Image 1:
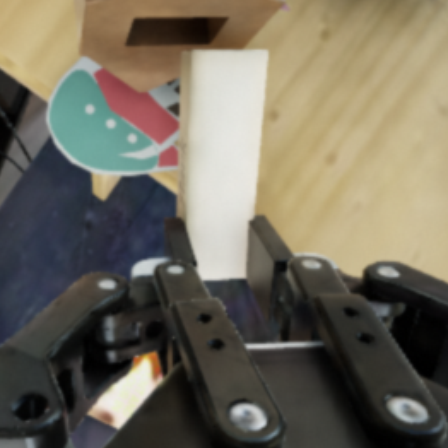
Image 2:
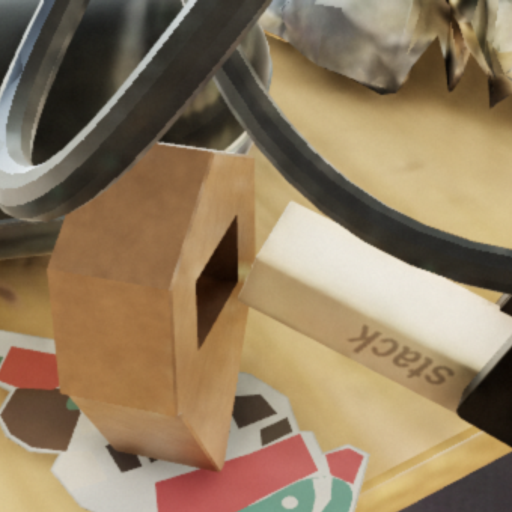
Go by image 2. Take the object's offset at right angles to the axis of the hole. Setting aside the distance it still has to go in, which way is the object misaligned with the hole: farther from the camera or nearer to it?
Farther

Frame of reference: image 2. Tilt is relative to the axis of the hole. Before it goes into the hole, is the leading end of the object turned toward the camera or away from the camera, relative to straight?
toward

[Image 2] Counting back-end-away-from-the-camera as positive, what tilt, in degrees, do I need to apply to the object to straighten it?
-11 degrees

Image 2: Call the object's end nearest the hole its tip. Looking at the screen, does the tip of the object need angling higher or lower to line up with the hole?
Lower

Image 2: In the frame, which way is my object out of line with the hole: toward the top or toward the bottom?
top
